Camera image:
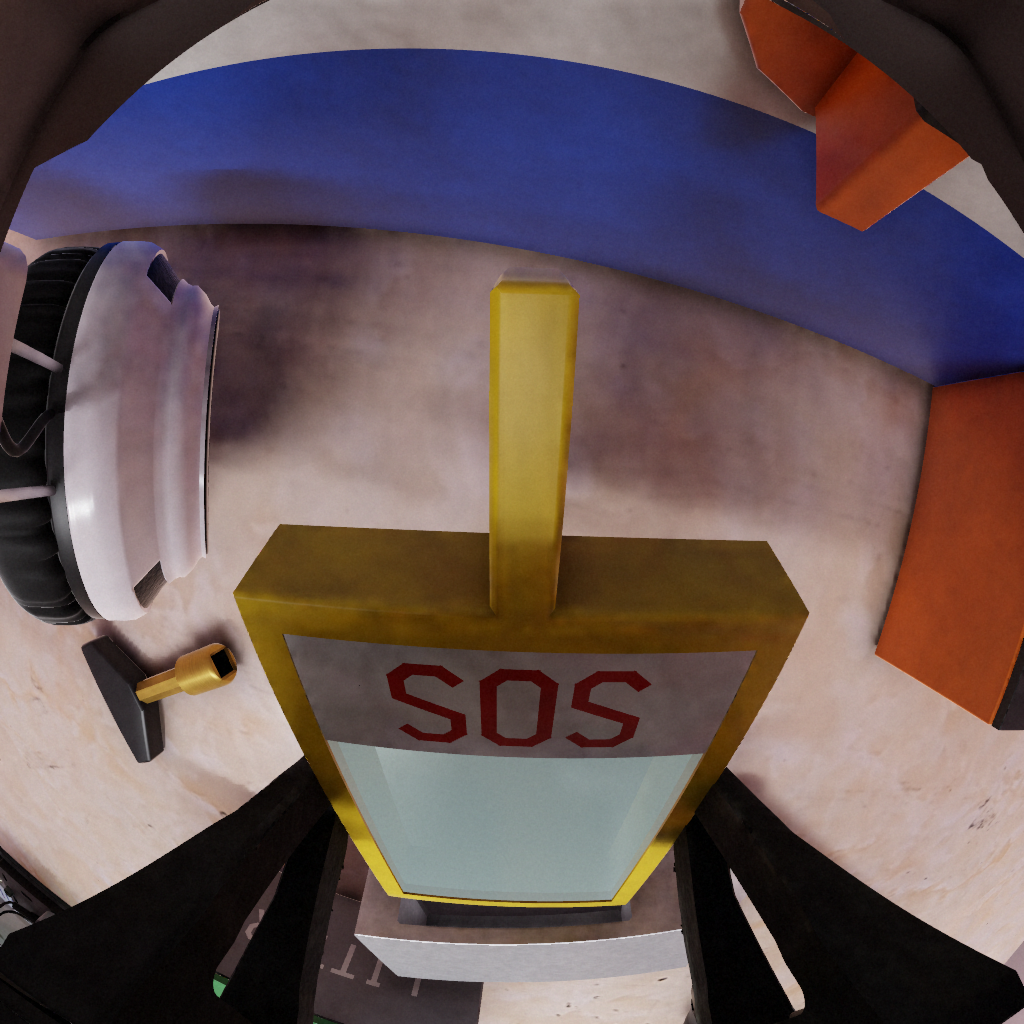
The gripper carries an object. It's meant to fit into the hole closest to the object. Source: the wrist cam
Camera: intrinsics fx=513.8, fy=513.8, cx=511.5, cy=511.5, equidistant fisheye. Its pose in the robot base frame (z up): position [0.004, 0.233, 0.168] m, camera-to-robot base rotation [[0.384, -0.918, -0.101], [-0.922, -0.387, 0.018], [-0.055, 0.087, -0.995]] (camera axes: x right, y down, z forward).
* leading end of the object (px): [508, 883]
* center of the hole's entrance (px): [512, 904]
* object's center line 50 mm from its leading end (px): [511, 818]
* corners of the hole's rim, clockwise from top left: [404, 878], [626, 872], [632, 920], [396, 923]
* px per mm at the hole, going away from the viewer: 2.7
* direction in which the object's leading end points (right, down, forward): [-0.02, 0.85, 0.52]
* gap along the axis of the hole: 12.1 mm
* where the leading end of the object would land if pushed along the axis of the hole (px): [512, 897]
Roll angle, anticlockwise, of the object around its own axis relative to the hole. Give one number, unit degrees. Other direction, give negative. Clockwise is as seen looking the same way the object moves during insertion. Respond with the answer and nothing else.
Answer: -1
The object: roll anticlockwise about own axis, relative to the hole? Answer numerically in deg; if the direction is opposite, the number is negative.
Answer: -1
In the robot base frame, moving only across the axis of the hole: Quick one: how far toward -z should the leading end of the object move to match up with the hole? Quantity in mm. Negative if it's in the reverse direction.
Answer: -2.1
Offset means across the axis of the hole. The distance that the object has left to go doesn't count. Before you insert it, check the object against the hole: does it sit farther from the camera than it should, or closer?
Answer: Farther
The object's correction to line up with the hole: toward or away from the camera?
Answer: Toward
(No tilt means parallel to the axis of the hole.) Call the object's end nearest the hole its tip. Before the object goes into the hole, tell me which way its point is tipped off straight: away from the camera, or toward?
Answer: Away
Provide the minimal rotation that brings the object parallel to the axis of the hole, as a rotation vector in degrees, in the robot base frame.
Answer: [-6, 6, 7]
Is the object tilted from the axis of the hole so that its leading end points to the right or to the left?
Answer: left
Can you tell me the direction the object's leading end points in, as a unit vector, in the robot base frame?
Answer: [-0.84, -0.30, -0.45]
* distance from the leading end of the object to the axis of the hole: 2.3 mm
